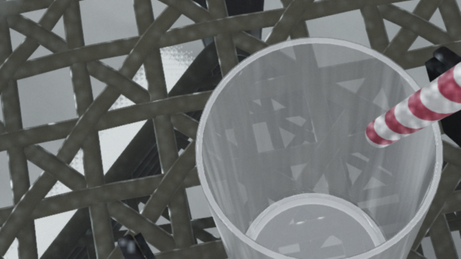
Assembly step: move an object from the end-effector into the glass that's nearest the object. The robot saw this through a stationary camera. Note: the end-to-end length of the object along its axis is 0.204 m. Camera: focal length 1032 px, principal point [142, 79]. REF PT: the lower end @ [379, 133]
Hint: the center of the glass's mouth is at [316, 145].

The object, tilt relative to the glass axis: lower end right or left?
Left
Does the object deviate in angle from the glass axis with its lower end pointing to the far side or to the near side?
Far side
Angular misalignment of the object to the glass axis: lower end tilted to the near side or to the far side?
Far side
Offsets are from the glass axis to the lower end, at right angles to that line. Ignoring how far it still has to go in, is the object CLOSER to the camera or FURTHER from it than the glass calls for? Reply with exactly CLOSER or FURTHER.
FURTHER
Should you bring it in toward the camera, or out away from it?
In toward the camera
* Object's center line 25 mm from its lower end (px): [400, 121]
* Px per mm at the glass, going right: 4.3
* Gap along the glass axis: 3 mm
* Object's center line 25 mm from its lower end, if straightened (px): [387, 91]
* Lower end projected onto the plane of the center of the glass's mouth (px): [378, 138]
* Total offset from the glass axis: 14 mm
